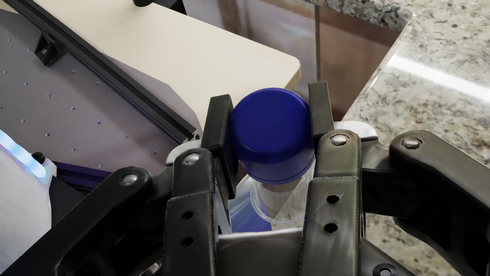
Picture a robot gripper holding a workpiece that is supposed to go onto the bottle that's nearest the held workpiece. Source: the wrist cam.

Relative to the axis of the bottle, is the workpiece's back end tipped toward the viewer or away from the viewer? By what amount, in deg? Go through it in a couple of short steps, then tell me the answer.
If it were straight, the workpiece would be seen about 33° from end-on
It's seen about 28° from end-on
Its back end leans 33 - 28 = 5° toward the viewer, so its lower end points away from the viewer
Answer: 5 degrees toward

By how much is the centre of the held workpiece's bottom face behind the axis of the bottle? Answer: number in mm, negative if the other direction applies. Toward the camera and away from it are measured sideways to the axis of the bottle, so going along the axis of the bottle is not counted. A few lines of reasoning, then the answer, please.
Lower end at (277, 149), bottle at (281, 168)
Gap along the axis ≈ 14.4 mm
Pushed straight on, it lands at (280, 168)
Its miss has a component of 0.6 px away from the viewer
Scale that way ≈ 2.12 px/mm
Offset = 0.6 / 2.12 = 0.3 mm
Answer: 0.3

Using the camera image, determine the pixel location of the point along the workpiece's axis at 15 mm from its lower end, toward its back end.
(271, 130)

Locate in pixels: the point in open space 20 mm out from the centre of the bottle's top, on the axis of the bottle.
(276, 141)

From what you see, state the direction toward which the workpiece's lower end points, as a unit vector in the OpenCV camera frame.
[0.18, 0.47, 0.86]
